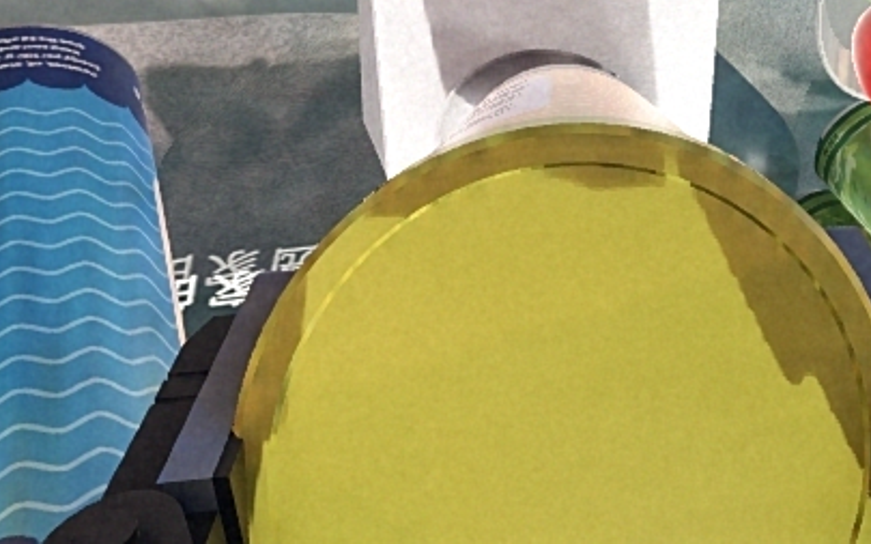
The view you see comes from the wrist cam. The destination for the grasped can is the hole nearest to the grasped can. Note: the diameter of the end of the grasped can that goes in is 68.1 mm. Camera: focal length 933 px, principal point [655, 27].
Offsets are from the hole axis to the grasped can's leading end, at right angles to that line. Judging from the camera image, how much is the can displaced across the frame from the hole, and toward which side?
6.8 mm toward the right

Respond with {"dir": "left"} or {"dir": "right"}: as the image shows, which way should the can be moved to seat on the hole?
{"dir": "left"}

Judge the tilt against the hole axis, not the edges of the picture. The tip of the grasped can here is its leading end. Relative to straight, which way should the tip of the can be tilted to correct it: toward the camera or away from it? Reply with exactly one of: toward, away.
toward

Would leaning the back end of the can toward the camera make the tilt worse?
Yes
